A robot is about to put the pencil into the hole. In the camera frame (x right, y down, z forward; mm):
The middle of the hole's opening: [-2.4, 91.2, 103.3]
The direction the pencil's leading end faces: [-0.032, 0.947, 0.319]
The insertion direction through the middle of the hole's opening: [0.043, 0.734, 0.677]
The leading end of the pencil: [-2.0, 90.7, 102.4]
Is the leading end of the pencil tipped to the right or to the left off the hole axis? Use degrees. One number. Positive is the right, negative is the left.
-4.1

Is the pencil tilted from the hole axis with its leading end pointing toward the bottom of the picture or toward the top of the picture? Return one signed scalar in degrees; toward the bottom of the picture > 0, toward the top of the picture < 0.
24.0

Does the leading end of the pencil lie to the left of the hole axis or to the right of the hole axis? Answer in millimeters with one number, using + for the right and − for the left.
0

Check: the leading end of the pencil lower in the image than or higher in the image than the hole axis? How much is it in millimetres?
0 mm
